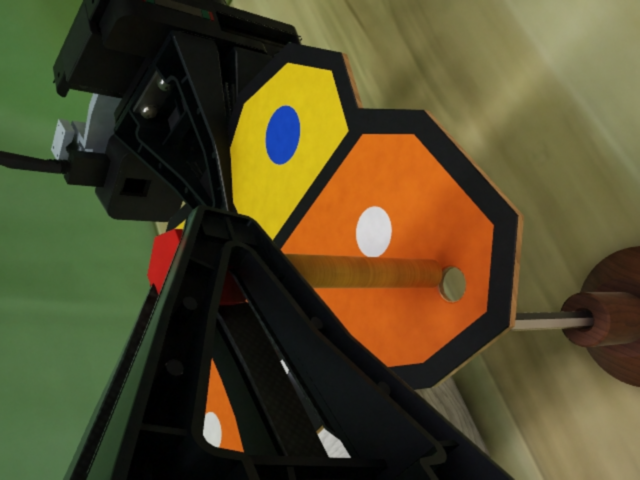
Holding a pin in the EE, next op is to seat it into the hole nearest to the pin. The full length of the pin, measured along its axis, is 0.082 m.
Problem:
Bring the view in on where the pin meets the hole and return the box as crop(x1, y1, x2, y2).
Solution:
crop(330, 190, 500, 360)
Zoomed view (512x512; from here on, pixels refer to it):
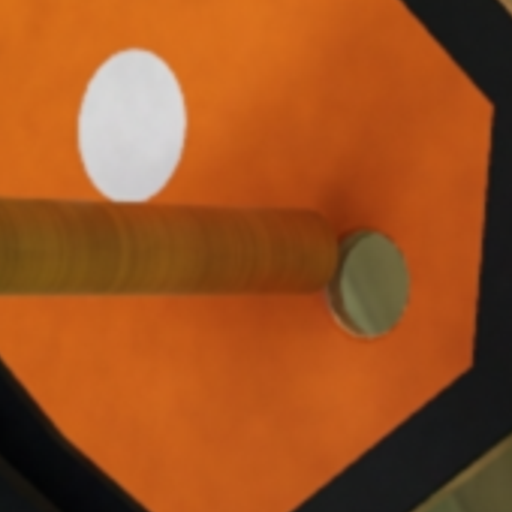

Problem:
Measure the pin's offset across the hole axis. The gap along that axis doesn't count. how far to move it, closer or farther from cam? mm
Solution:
closer, 3.8 mm

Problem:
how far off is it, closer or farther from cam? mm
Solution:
farther, 3.8 mm

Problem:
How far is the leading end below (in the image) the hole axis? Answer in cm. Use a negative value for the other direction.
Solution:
-0.29

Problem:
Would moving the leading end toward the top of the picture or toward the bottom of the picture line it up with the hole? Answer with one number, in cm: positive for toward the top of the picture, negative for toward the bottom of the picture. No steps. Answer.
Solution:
-0.29

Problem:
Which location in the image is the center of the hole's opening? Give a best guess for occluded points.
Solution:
(363, 284)

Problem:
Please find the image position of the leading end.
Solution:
(315, 252)

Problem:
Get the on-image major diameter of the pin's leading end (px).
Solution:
87 px

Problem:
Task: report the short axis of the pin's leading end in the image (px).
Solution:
66 px

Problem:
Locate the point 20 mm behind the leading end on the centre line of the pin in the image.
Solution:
(161, 249)
